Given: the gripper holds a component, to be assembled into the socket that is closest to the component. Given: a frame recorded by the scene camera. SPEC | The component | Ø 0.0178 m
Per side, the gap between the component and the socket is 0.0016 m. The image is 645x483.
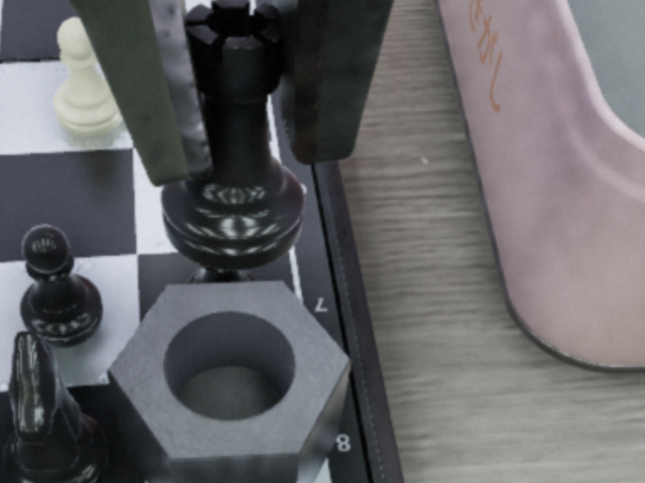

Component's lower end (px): (232, 227)
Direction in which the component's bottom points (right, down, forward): [-0.04, 0.66, 0.75]
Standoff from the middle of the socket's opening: 34.4 mm
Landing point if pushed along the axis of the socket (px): (234, 377)
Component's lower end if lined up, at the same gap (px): (227, 212)
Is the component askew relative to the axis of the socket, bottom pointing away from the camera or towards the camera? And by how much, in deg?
9 degrees towards
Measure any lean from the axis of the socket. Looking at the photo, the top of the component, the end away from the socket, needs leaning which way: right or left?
left
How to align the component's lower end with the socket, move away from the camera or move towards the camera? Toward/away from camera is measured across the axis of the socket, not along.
Away
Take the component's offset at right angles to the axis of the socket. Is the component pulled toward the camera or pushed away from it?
pulled
